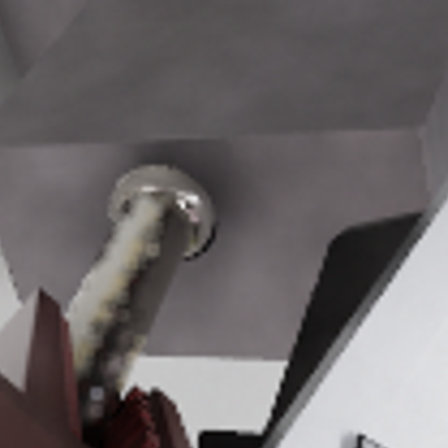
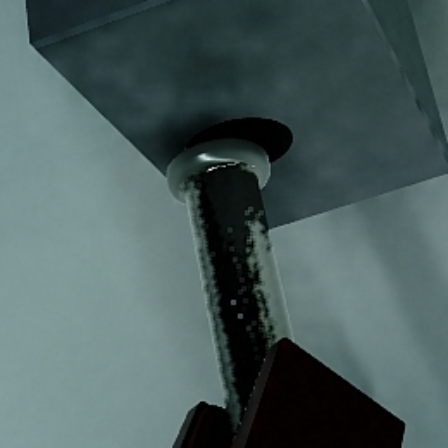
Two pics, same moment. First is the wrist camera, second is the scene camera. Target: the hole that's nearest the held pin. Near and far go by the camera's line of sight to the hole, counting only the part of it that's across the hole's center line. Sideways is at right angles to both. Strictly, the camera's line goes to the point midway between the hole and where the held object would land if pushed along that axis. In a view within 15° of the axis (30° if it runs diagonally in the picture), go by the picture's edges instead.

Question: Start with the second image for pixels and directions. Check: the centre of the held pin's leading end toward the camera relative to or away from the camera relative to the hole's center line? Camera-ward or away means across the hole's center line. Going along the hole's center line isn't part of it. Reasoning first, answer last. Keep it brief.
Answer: The second image: leading end at (216, 164), hole at (238, 146)
The first image: leading end at (164, 207), hole at (164, 215)
Let g be the gap along the axis, d the offset away from the second image's camera, and s the offset to the right in the second image
s ≈ -4.0 mm
In the second image it looks 2.1 mm out along the axis: 0.88 g + 0.48 d + 0.01 s = 2.1
In the first image it looks -0.6 mm across the axis (right is positive): -0.92 d + 0.39 s = -0.6
Solving: g = 3.0 mm, d = -1.0 mm
=> toward
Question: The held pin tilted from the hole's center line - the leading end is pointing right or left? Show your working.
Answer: Leading end at (216, 164)
30 mm back along its center line: (251, 333)
If it were straight, that would be at (247, 338)
The difference has a component of 5.3 px right
At about 6.73 px/mm, that's 5.3 / 6.73 = 0.8 mm
Its tail end leans asin(0.8 / 30) = 2° that way, so its leading end points left
=> left
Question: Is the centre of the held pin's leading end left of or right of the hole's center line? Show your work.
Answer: Leading end at (216, 164), hole at (238, 146)
Gap along the axis ≈ 3.0 mm
Pushed straight in, it lands at (213, 148)
Its miss has a component of 24.8 px left
Scale that way ≈ 6.17 px/mm
Offset = 24.8 / 6.17 = 4.0 mm
=> left
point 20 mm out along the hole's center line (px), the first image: (120, 288)
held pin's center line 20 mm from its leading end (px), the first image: (126, 285)
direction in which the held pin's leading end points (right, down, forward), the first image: [0.35, -0.60, 0.72]
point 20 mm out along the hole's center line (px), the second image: (259, 257)
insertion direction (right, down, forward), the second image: [-0.18, -0.86, 0.49]
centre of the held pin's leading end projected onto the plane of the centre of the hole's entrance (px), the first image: (170, 196)
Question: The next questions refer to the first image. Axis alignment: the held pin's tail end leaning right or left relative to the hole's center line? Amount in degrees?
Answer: right, 4°
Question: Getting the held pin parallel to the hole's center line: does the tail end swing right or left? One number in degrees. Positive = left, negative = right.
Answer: 4
